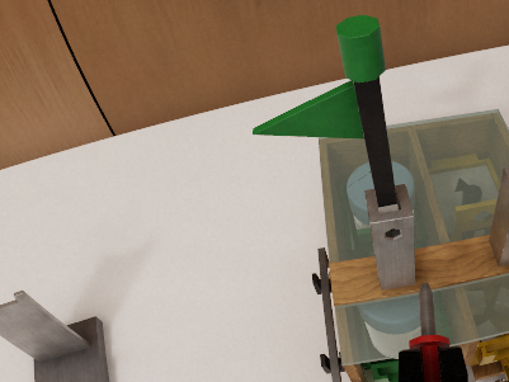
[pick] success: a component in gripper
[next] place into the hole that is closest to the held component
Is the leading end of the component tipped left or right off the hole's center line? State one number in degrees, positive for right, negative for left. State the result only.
9

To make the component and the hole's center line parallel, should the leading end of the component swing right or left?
Left
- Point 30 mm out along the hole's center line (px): (405, 290)
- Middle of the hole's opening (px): (393, 234)

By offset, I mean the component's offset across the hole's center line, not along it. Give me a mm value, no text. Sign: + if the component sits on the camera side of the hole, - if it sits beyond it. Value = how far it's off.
2

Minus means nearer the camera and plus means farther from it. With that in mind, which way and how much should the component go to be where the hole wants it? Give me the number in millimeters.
+2 mm
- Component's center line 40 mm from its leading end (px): (431, 371)
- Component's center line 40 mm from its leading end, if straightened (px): (446, 370)
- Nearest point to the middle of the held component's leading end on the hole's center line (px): (405, 290)

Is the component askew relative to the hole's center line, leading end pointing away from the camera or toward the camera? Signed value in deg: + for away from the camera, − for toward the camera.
2

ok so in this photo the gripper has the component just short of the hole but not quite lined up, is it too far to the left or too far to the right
too far to the right

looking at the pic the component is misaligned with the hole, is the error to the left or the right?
to the right
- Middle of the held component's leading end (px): (424, 284)
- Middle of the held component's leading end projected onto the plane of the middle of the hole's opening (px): (411, 228)
